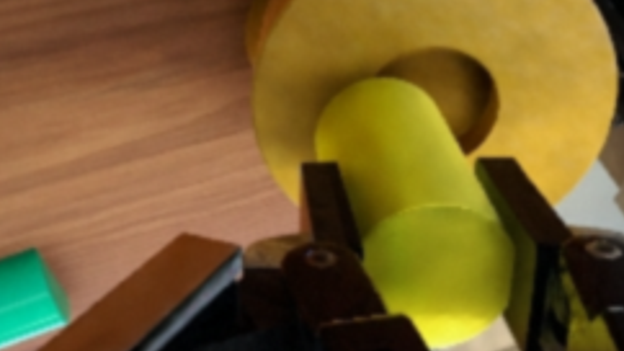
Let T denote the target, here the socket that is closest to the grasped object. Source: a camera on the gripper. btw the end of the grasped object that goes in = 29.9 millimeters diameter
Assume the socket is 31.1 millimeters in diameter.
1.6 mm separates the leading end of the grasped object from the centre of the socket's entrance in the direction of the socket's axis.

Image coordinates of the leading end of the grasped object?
[378, 136]

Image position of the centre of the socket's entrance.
[430, 109]

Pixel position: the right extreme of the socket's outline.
[499, 97]

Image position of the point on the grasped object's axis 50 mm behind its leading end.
[418, 253]

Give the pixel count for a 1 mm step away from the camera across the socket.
3.8

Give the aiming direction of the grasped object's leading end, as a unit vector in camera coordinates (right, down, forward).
[-0.02, -0.43, 0.90]

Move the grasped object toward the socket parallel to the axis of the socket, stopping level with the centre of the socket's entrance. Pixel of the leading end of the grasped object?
[378, 133]

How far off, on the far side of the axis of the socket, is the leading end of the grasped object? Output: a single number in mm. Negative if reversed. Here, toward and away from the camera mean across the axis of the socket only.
4.0

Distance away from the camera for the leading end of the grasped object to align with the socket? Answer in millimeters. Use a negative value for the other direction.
-4.0

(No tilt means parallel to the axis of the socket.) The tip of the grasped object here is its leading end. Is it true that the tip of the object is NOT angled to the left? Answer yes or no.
no

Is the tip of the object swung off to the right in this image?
No.

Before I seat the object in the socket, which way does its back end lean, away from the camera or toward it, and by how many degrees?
Toward the camera, by 3 degrees.

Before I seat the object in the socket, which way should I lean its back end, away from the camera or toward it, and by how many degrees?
Away from the camera, by 3 degrees.
